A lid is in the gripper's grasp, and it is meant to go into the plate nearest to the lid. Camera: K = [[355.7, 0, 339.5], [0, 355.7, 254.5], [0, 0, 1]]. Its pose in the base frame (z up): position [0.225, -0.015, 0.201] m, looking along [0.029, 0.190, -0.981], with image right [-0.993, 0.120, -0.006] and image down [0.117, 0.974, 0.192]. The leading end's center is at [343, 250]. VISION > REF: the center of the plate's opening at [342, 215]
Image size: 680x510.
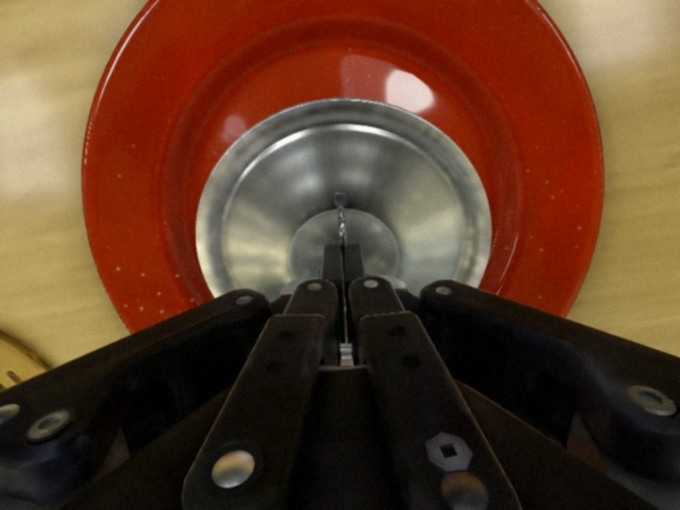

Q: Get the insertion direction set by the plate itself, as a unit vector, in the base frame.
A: [0.00, 0.00, -1.00]

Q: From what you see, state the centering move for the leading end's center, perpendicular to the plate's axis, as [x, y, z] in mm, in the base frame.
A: [-1.4, -13.0, 0.0]

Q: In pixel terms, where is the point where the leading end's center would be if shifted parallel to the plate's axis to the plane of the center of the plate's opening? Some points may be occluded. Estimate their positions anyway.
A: [342, 241]

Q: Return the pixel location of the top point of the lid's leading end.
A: [343, 116]

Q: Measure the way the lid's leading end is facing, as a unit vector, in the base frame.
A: [-0.02, -0.28, -0.96]

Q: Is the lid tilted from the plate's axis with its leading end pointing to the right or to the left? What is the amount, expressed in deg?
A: left, 1 degree

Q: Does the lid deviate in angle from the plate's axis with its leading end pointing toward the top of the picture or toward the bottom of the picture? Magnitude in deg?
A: up, 16 degrees

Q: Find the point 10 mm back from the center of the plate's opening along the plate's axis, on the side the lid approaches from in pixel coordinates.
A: [342, 217]

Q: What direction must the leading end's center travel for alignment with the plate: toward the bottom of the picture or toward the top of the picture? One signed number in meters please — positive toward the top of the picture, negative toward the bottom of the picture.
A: +0.0131

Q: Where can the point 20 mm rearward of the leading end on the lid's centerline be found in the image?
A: [343, 274]

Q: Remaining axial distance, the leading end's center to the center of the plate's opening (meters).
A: Hard to tell from nearly end-on: roughly 0.0200 to 0.0390 m. A side view would help.

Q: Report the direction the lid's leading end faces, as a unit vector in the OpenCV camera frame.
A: [-0.01, -0.46, 0.89]

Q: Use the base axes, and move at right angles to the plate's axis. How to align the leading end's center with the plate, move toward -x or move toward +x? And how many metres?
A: -x, 0.0014 m
